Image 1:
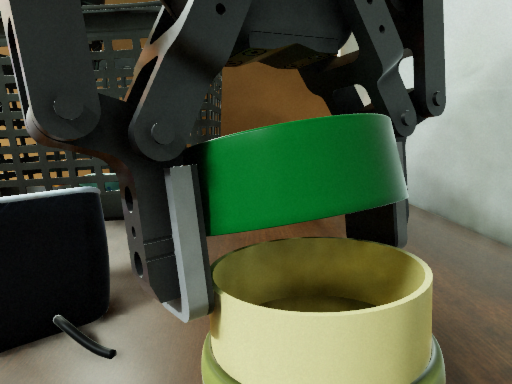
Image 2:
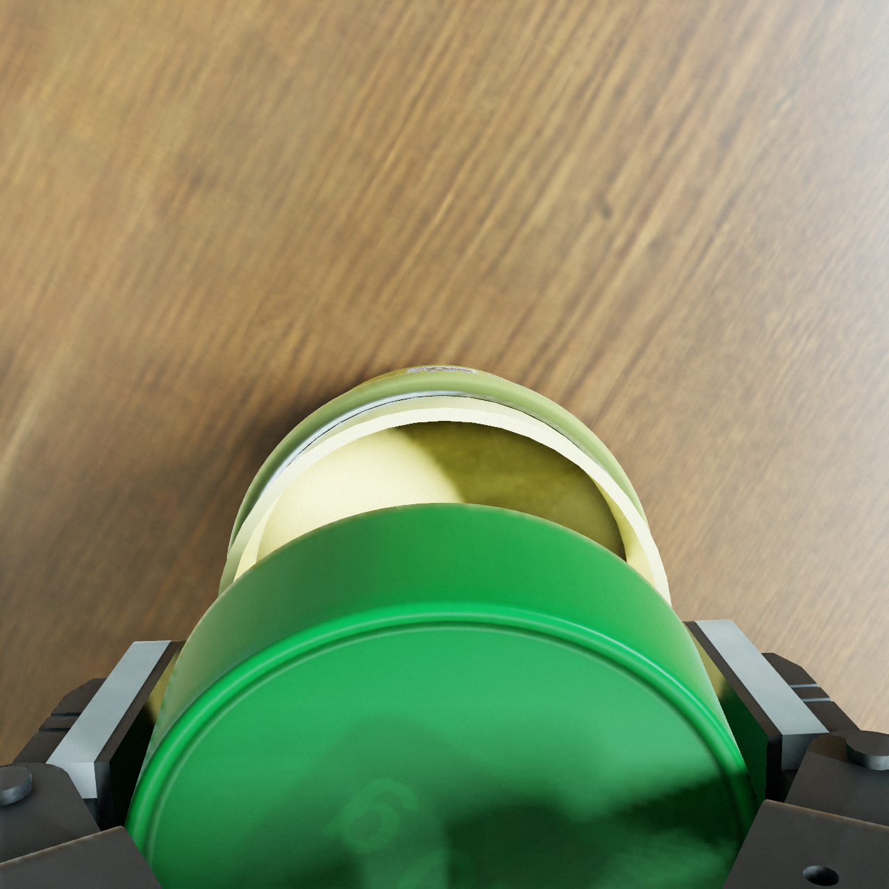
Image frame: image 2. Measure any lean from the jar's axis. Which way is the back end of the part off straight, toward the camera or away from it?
Away from the camera, by 12°.

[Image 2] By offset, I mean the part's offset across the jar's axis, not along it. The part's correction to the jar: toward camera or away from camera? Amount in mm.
Toward camera, 11.7 mm.

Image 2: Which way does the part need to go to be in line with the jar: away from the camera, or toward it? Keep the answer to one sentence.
It needs to go toward the camera.

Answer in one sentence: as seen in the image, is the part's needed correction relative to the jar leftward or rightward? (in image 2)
Its needed correction is rightward.
